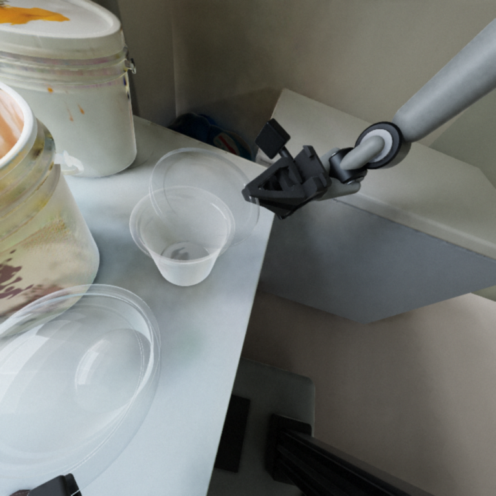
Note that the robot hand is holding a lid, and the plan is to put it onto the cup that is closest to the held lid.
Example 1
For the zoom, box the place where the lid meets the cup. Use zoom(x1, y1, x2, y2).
zoom(40, 130, 270, 360)
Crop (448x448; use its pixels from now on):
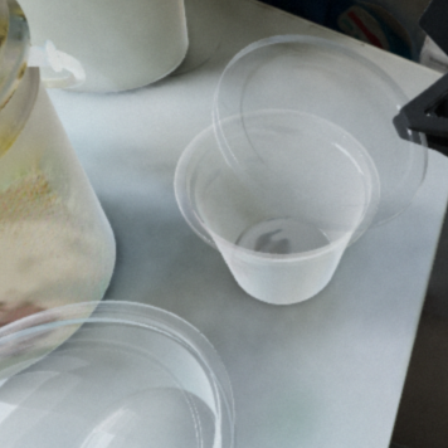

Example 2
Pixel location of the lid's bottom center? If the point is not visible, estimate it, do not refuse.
(332,130)

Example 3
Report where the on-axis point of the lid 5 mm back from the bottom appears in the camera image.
(335,126)

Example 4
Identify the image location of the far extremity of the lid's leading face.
(338,51)

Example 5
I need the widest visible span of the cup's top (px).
206 px

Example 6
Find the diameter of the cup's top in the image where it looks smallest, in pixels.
154 px

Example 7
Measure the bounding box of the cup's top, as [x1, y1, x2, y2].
[173, 108, 380, 263]

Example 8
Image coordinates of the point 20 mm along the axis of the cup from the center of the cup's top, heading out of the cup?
(284,153)

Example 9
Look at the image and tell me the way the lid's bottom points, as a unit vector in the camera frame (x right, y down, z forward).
[-0.48, 0.35, 0.81]

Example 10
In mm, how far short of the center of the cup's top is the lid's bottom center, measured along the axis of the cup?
29.6 mm

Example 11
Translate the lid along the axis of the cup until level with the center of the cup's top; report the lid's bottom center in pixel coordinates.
(328,164)

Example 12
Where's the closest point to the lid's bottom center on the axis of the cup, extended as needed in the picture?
(284,141)

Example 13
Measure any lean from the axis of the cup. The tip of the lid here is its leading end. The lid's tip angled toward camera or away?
away

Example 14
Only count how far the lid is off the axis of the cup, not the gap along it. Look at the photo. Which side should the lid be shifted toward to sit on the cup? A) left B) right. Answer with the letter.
A

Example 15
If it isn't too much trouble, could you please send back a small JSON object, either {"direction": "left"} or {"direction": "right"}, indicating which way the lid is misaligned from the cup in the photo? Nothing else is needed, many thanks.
{"direction": "right"}

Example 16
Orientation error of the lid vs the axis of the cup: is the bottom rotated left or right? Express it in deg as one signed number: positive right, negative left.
-14

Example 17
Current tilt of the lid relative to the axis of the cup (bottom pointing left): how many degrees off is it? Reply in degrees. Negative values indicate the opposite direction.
14

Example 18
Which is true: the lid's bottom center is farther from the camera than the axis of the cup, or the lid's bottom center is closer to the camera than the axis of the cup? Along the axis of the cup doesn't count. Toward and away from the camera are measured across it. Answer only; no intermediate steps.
Farther
